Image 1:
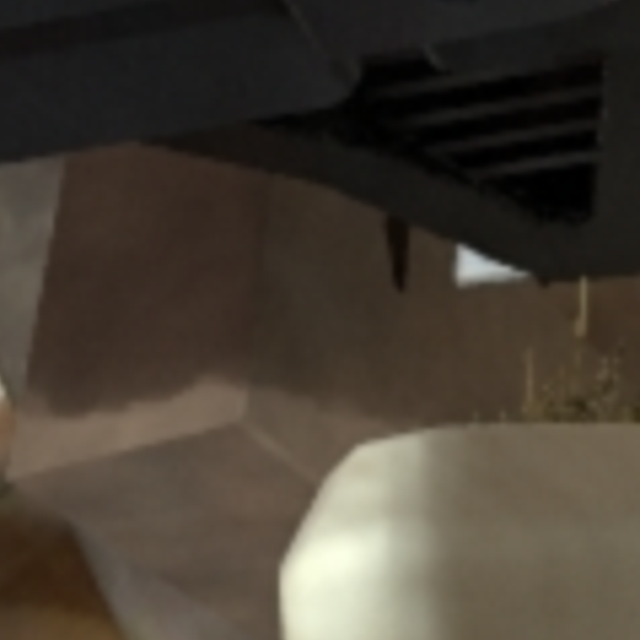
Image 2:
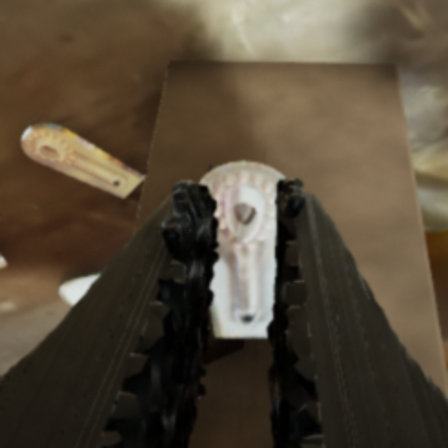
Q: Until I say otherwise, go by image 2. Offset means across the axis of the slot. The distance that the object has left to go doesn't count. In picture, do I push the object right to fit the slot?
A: No
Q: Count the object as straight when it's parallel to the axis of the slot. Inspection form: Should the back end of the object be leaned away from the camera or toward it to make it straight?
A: The back end should be leaned 6.0° toward the camera.
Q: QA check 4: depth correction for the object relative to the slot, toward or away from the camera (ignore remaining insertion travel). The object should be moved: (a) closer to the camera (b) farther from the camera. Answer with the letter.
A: b
